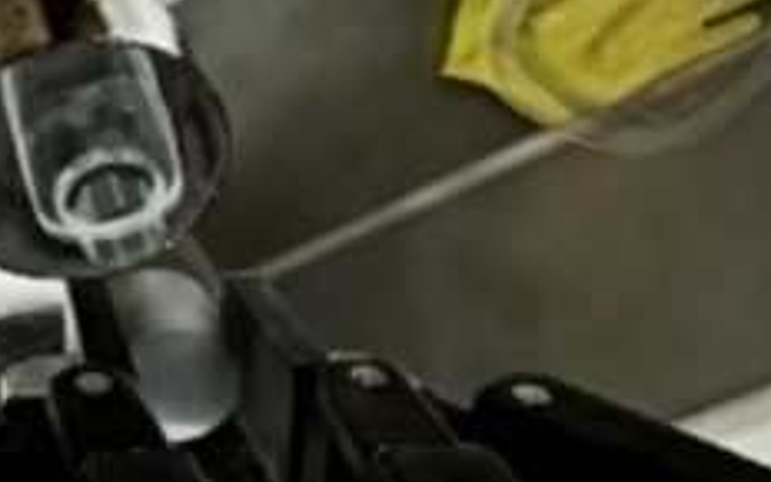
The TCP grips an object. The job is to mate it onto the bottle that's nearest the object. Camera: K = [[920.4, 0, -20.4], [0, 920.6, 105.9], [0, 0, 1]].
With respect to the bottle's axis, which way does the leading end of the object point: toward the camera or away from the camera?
Away
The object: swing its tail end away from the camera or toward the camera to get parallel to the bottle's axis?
Away
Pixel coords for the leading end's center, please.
(152,323)
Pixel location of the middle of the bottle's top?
(123,237)
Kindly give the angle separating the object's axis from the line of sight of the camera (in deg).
35
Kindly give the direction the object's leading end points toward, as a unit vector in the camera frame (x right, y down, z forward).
[-0.02, -0.35, 0.94]
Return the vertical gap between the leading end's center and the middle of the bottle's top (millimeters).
22.8
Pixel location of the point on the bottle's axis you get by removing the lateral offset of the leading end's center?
(150,321)
